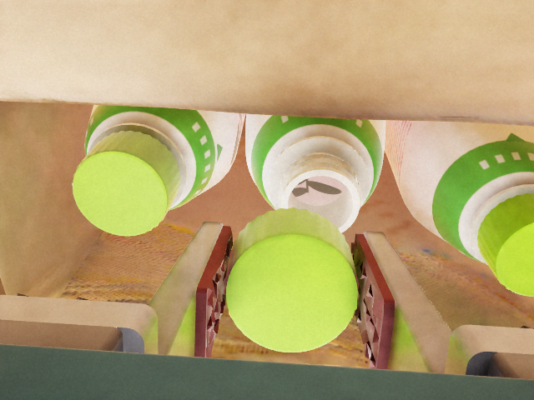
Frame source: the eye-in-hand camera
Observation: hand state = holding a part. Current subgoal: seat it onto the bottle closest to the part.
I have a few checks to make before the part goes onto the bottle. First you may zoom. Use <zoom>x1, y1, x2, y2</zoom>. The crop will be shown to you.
<zoom>150, 130, 390, 370</zoom>
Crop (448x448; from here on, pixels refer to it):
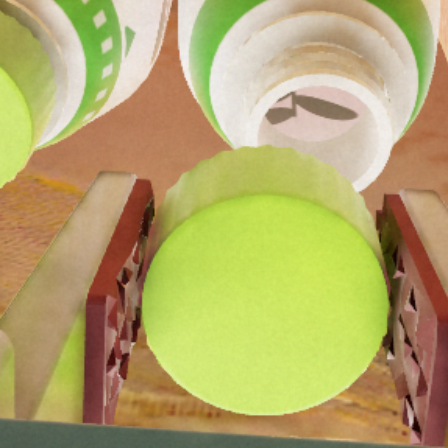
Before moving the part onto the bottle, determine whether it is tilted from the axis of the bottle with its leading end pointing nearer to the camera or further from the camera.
Further
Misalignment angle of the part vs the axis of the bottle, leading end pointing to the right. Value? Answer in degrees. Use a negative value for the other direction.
-2
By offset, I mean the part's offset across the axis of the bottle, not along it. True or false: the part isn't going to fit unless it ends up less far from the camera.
False
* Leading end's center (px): (262, 253)
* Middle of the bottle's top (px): (318, 140)
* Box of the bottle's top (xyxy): [245, 75, 391, 203]
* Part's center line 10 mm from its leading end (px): (263, 286)
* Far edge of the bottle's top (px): (319, 203)
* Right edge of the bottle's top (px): (392, 138)
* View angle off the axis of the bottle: 28°
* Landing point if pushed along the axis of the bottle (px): (264, 139)
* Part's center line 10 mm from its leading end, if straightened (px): (261, 298)
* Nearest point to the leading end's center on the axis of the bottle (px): (328, 256)
